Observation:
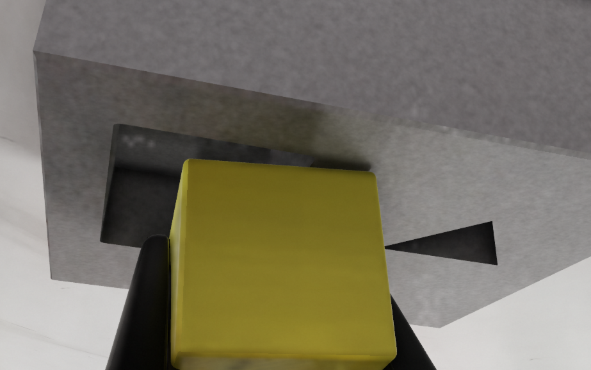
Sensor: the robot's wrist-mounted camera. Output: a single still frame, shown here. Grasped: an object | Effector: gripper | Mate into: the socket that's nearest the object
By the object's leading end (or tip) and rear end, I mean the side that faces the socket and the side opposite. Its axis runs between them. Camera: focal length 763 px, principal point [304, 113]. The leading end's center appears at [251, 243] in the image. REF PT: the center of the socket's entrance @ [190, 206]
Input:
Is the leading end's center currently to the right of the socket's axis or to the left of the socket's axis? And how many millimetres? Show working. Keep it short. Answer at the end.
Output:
Leading end at [251, 243], socket at [190, 206]
Gap along the axis ≈ 5.4 mm
Pushed straight in, it lands at [253, 215]
Its miss has a component of 63.4 px to the right
Scale that way ≈ 5.5 px/mm
Offset = 63.4 / 5.5 = 11.5 mm
Answer: 11.5 mm right

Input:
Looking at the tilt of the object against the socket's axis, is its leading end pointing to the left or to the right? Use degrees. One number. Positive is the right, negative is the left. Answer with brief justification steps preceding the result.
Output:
Leading end at [251, 243]
20 mm back along its center line: [252, 354]
If it were straight, that would be at [240, 357]
The difference has a component of 11.0 px to the right
At about 5.98 px/mm, that's 11.0 / 5.98 = 1.8 mm
Its rear end leans asin(1.8 / 20) = 5° that way, so its leading end points to the left
Answer: -5

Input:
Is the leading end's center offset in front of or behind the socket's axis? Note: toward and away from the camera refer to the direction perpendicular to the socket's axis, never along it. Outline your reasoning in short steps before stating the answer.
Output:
Leading end at [251, 243], socket at [190, 206]
Gap along the axis ≈ 5.4 mm
Pushed straight in, it lands at [253, 215]
Its miss has a component of 2.4 px away from the viewer
Scale that way ≈ 1.91 px/mm
Offset = 2.4 / 1.91 = 1.3 mm
Answer: behind

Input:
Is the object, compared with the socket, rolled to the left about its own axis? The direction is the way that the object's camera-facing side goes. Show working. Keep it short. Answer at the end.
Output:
Across its leading end, its midline runs from [167, 239] to [330, 247]
Matched to the socket, that would run from [168, 238] to [329, 249]
So it's rolled about 2° to the left
Answer: yes

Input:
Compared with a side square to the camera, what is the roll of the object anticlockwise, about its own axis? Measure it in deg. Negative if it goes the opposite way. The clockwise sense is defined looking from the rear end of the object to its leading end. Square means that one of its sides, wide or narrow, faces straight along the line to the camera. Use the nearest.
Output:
-10

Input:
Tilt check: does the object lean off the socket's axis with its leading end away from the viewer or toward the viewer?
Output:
away

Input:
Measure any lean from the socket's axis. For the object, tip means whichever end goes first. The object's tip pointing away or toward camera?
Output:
away

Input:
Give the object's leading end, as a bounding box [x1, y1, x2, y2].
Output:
[156, 155, 377, 303]

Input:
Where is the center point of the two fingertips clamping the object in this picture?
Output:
[251, 266]

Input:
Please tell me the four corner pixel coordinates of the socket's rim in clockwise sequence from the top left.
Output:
[113, 122], [316, 156], [241, 261], [99, 242]

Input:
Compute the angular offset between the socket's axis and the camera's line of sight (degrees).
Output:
70

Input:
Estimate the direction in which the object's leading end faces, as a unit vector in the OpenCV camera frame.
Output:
[-0.05, -0.82, 0.56]

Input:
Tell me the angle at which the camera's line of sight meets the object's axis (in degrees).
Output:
65

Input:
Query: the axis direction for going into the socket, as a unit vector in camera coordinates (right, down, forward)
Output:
[0.06, -0.88, 0.47]
